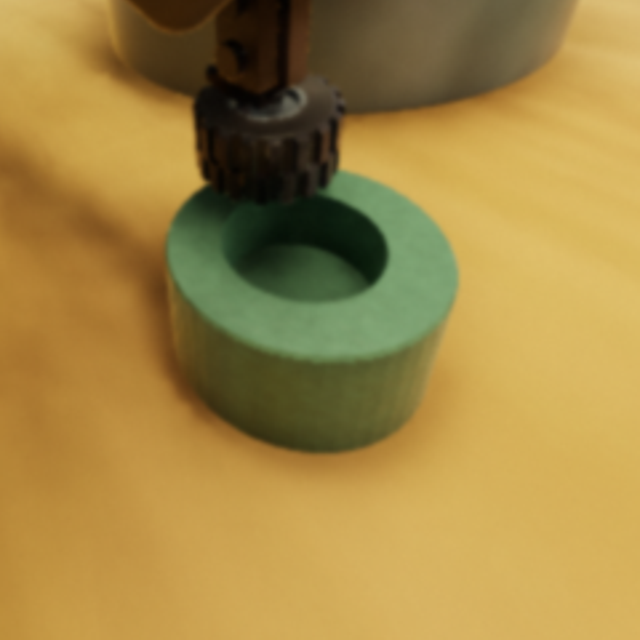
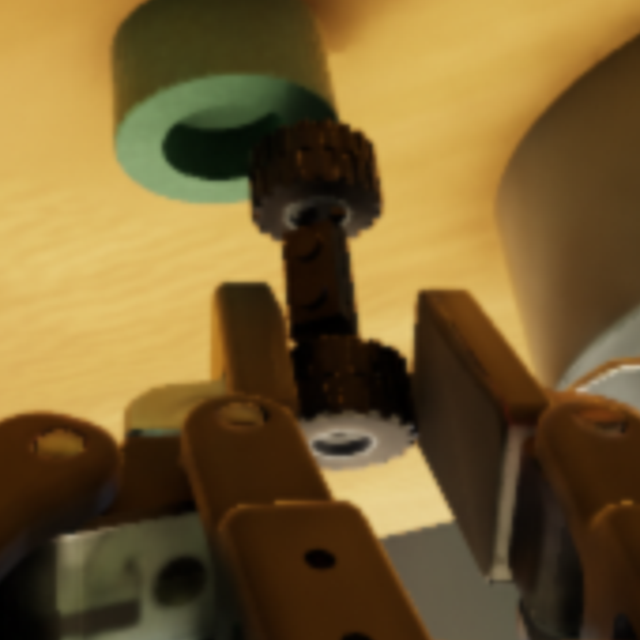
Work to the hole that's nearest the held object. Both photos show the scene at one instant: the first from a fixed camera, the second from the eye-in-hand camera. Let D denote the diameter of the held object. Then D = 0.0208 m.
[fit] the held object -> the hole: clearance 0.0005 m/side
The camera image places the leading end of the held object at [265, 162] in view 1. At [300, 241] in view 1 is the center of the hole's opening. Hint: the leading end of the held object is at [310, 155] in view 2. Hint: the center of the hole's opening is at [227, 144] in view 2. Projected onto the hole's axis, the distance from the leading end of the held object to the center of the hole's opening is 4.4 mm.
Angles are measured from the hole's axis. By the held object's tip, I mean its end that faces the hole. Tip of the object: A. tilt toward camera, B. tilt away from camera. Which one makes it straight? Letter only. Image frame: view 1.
A

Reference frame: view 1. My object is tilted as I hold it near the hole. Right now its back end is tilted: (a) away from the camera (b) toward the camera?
b

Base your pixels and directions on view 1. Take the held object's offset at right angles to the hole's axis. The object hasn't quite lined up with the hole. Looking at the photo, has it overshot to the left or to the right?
It has overshot to the left.

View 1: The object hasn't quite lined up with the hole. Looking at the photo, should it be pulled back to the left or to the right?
It should be pulled back to the right.

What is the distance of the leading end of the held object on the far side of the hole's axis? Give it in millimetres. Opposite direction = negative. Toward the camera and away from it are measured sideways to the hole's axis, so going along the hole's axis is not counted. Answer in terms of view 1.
12.1

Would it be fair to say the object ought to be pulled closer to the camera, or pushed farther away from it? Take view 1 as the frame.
pulled
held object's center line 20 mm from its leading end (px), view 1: [266, 44]
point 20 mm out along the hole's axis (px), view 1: [311, 116]
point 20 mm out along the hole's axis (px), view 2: [239, 249]
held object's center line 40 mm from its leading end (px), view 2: [335, 385]
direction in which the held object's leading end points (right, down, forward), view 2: [-0.01, -0.77, 0.64]
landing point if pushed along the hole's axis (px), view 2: [307, 133]
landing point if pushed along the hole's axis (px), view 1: [264, 185]

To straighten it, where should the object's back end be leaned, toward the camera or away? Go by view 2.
It should be leaned away from the camera.

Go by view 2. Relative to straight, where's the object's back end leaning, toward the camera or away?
It's leaning toward the camera.

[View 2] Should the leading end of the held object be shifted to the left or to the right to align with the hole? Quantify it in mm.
left, 13.3 mm

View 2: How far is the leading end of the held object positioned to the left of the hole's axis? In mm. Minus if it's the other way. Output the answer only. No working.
-13.3
